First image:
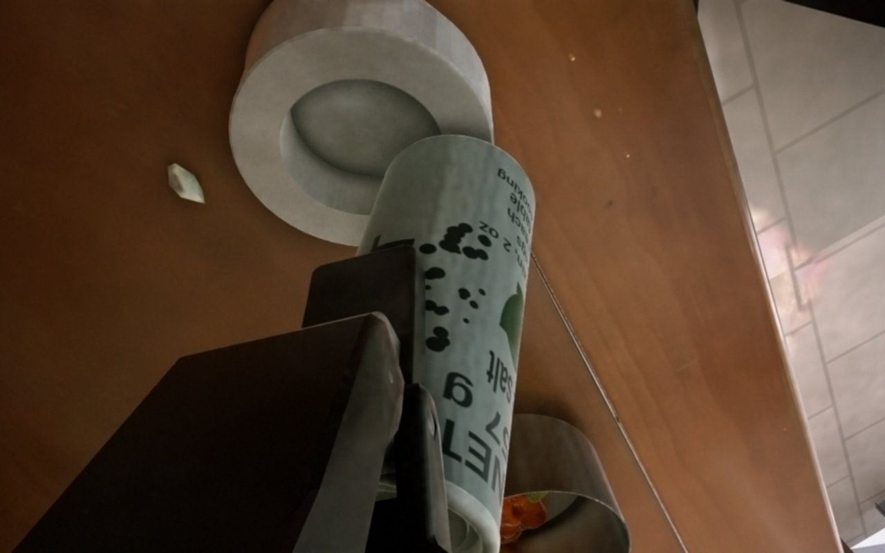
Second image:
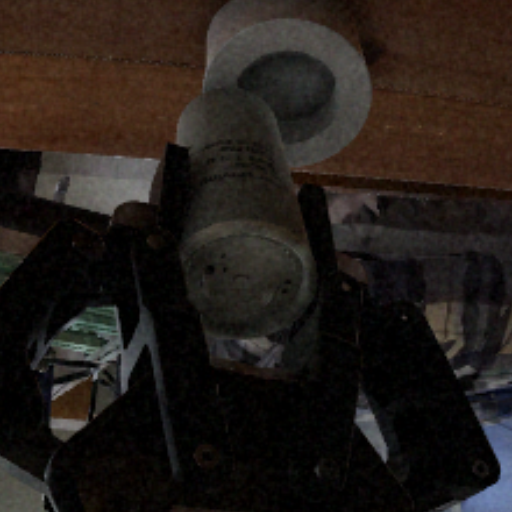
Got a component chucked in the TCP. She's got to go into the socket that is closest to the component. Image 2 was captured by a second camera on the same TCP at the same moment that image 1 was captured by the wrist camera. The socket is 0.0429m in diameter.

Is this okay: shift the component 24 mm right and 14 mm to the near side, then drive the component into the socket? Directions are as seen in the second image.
No. Tilt the component's rear end 6° left and 7° to the far side, pivoting on its leading end. Then make that move, and slide it straight in.
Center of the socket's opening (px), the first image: (362, 152)
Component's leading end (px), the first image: (458, 198)
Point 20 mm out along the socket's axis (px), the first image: (356, 201)
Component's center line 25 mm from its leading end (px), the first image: (443, 261)
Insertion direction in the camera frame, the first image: [0.00, -0.71, 0.70]
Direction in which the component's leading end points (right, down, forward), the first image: [0.16, -0.69, 0.71]
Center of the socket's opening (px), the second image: (287, 99)
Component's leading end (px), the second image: (227, 132)
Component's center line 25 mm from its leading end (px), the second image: (230, 161)
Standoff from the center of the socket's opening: 5 mm
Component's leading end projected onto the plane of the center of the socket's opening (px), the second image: (227, 126)
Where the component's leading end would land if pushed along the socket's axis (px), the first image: (458, 187)
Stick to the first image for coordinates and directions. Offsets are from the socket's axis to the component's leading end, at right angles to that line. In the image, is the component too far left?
No
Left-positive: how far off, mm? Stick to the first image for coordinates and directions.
-26 mm
